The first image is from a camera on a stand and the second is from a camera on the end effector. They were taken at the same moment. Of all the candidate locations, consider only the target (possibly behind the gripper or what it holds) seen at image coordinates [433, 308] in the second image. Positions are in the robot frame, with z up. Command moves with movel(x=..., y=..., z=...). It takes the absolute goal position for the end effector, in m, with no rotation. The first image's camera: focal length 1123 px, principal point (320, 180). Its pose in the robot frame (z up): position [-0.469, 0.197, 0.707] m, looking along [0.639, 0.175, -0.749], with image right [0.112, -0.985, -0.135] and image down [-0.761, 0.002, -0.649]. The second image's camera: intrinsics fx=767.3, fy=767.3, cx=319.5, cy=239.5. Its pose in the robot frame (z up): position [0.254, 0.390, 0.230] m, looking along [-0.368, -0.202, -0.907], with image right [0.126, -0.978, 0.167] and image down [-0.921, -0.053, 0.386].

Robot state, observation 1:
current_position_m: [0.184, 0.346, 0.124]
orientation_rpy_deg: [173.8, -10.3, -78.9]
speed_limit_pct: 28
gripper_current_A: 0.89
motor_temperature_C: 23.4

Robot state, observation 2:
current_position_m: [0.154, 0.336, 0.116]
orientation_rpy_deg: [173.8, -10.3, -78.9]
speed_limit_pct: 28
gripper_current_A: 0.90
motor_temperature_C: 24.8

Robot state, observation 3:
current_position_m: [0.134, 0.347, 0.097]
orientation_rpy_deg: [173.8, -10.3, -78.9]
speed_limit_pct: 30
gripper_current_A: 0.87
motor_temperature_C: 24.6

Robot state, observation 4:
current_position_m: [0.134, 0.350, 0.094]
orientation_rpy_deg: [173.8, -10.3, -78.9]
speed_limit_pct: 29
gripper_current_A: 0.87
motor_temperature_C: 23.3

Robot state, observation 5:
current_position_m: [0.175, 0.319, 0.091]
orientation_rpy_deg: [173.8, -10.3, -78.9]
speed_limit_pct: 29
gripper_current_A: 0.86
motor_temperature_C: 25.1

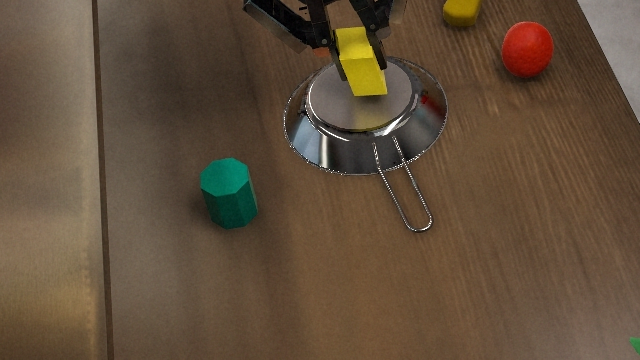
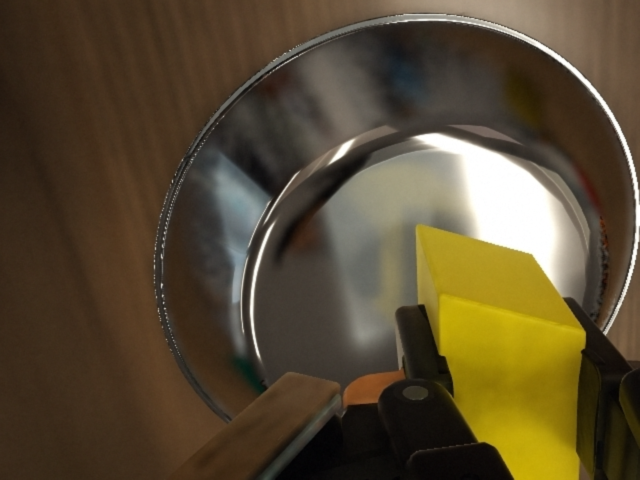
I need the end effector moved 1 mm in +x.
movel(x=0.176, y=0.319, z=0.091)

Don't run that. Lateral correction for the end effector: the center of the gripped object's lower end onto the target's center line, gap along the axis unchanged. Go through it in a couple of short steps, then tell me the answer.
Now at [0.175, 0.319, 0.091]
Move by [-0.004, 0.006, 0.000]
x: 0.175 - 0.004 = 0.171
y: 0.319 + 0.006 = 0.325
z: 0.091 + 0.000 = 0.091
So: movel(x=0.171, y=0.325, z=0.091)
